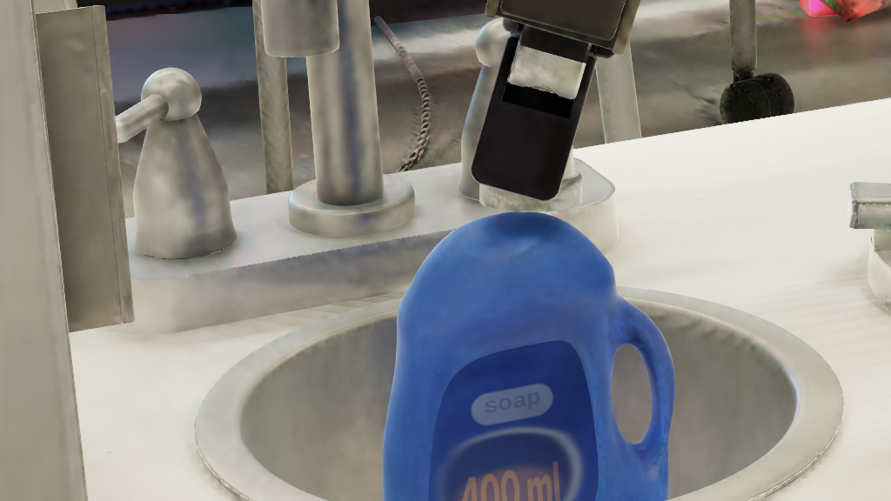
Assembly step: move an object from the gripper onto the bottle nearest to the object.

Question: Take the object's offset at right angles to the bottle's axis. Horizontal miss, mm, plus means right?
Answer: 4 mm

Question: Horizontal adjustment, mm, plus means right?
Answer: -4 mm

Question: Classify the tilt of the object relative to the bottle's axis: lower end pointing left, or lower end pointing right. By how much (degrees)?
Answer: Left, 3°

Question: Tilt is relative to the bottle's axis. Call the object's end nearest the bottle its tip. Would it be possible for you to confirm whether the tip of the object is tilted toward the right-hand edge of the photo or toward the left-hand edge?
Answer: It is tilted toward the left-hand edge.

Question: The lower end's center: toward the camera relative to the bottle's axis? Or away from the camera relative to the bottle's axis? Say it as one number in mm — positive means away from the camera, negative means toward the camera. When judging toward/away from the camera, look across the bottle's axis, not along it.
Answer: 2

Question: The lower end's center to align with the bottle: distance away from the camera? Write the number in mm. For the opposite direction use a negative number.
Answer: -2

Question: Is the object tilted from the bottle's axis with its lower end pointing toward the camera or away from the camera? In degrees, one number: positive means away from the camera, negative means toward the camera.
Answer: -9

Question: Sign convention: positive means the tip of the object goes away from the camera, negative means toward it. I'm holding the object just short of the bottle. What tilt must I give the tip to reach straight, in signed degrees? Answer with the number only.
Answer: 9

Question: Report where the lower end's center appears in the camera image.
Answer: x=530, y=202

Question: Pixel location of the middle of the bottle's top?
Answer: x=516, y=217

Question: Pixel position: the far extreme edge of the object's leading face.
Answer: x=529, y=193

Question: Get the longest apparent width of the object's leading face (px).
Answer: 102 px

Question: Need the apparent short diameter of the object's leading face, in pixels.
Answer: 19 px

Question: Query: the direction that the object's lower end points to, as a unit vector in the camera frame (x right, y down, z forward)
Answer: [0.00, 0.98, 0.20]

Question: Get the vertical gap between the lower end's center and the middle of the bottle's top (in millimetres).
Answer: 3 mm
